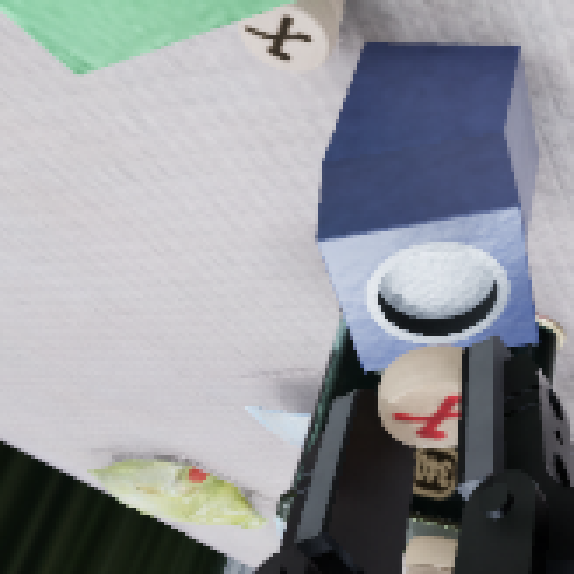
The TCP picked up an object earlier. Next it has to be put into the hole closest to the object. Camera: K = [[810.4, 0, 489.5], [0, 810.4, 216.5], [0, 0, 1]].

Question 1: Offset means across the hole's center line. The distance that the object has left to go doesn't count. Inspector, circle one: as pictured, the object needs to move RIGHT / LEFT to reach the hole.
Right
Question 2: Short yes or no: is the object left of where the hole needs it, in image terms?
Yes
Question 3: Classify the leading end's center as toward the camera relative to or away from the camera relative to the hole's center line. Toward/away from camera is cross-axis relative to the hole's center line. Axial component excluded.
Toward
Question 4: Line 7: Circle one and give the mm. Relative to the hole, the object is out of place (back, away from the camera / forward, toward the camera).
Forward, toward the camera, 3 mm
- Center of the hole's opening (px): [438, 295]
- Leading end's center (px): [438, 377]
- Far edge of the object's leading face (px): [440, 409]
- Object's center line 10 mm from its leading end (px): [441, 418]
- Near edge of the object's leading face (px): [434, 341]
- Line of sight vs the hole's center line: 45.4 degrees
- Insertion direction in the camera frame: [-0.11, -0.64, 0.76]
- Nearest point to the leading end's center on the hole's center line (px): [446, 386]
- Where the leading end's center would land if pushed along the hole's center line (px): [430, 285]
